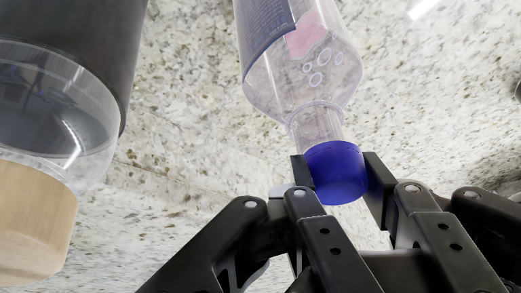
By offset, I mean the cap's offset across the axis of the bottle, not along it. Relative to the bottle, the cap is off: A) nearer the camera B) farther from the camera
B
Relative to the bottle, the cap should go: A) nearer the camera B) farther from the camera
A
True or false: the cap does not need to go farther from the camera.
True
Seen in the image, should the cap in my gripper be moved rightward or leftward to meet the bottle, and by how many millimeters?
Leftward, 3.2 mm
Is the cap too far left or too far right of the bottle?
right
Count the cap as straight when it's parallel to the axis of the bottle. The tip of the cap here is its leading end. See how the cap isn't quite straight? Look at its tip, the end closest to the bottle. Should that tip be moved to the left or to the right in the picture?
Left
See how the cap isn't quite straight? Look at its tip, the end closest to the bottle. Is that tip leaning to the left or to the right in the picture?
Right
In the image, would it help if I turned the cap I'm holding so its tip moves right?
No
